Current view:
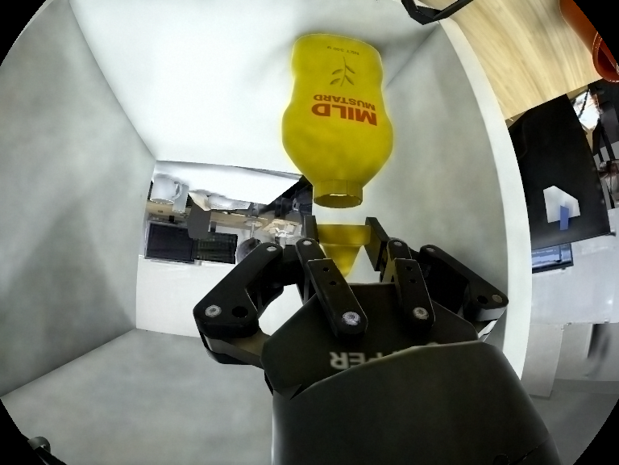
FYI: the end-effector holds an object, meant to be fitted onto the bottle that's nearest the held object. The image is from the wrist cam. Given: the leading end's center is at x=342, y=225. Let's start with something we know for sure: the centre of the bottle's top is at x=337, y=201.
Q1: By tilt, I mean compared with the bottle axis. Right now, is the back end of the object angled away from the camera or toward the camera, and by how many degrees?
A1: Away from the camera, 11 degrees

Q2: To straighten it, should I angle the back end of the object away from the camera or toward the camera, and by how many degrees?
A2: Toward the camera, 11 degrees

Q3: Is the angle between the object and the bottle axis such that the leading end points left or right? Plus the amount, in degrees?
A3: 0°

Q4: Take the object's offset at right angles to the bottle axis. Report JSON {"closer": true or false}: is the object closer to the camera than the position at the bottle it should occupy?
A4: {"closer": false}

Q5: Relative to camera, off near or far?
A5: Far
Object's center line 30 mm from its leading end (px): x=340, y=269
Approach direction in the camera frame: [0.05, -0.98, 0.18]
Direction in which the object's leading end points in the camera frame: [0.03, -1.00, -0.01]
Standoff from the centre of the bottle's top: 14.0 mm
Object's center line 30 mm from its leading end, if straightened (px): x=340, y=270
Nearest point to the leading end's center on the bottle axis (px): x=337, y=222
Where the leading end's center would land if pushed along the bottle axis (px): x=342, y=205
